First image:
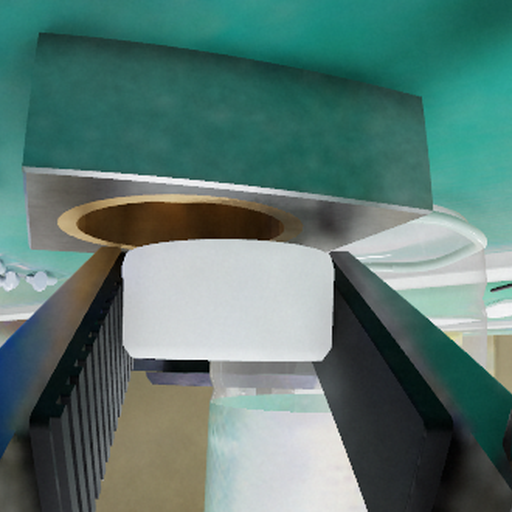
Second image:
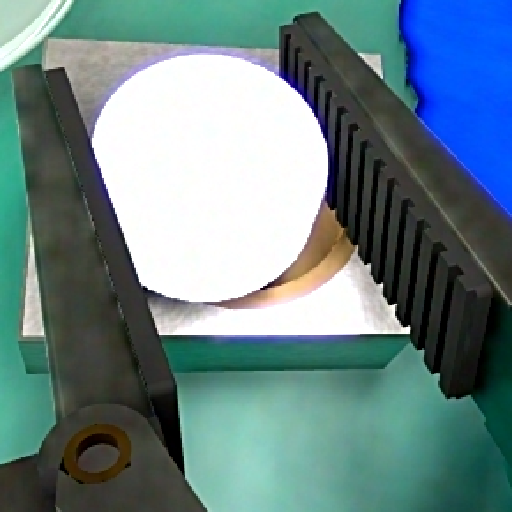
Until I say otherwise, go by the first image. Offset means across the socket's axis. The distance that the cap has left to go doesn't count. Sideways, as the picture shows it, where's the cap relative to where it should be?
Too far right
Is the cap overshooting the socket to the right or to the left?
right
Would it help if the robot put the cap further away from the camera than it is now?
Yes
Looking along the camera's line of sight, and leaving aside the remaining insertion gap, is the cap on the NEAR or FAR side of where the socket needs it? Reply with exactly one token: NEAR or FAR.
NEAR
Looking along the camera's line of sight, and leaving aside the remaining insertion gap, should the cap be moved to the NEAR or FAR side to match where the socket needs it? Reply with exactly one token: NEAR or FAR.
FAR
